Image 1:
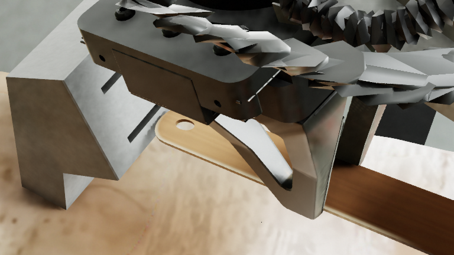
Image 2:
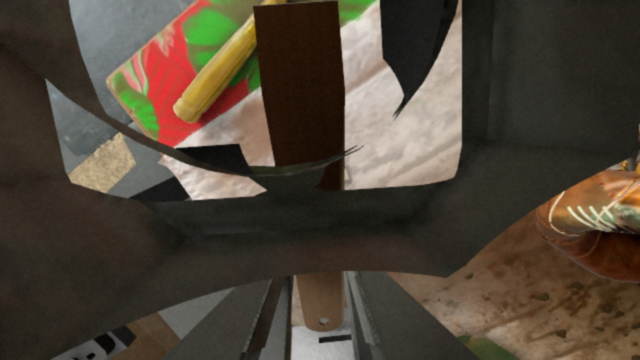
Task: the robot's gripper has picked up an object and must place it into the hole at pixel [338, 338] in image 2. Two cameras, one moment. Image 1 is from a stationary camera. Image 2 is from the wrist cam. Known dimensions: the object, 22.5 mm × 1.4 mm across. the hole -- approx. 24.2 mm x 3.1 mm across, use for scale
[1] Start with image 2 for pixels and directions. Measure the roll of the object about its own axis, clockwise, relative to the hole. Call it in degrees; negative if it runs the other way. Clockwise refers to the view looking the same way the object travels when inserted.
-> -1

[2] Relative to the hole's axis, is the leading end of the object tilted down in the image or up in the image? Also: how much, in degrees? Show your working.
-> Leading end at (325, 330)
50 mm back along its center line: (320, 284)
If it were straight, that would be at (301, 298)
The difference has a component of 12.7 px up in the image
At about 2.07 px/mm, that's 12.7 / 2.07 = 6.1 mm
Its rear end leans asin(6.1 / 50) = 7° that way, so its leading end points down in the image
=> 7 degrees down

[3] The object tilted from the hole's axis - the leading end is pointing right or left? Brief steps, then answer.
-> Leading end at (325, 330)
50 mm back along its center line: (320, 284)
If it were straight, that would be at (301, 298)
The difference has a component of 18.4 px right
At about 2.03 px/mm, that's 18.4 / 2.03 = 9.1 mm
Its rear end leans asin(9.1 / 50) = 10° that way, so its leading end points left
=> Left

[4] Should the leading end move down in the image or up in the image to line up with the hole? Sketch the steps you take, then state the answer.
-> Leading end at (325, 330), hole at (338, 338)
Gap along the axis ≈ 1.5 mm
Pushed straight in, it lands at (325, 331)
Its miss has a component of 7.7 px up in the image
Scale that way ≈ 1.86 px/mm
Offset = 7.7 / 1.86 = 4.1 mm
=> Down
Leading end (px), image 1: (162, 117)
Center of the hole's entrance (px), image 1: (145, 120)
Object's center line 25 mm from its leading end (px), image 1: (206, 134)
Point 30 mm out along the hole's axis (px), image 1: (204, 126)
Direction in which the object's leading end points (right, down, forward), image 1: [-0.72, -0.28, 0.63]
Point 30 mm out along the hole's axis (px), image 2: (327, 321)
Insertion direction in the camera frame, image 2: [0.23, 0.69, 0.69]
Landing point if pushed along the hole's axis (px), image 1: (160, 116)
